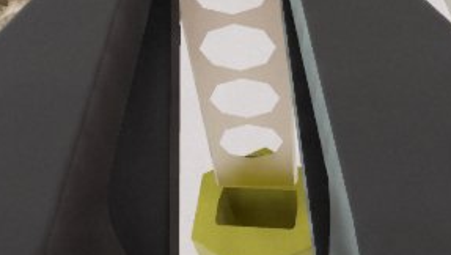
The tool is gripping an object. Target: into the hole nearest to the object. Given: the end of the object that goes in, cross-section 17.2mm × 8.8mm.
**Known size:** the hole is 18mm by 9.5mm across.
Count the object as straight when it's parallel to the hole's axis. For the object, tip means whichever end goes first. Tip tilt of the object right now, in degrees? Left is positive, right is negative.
+4°
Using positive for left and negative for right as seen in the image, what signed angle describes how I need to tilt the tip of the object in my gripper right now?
-4°
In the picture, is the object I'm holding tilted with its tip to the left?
Yes
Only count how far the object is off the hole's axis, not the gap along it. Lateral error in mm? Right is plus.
2.2 mm
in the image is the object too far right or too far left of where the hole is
too far right
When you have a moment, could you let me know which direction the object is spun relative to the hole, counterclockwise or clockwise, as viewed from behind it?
Counterclockwise
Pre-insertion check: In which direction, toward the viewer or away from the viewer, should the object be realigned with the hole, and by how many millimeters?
Toward the viewer, 3.0 mm
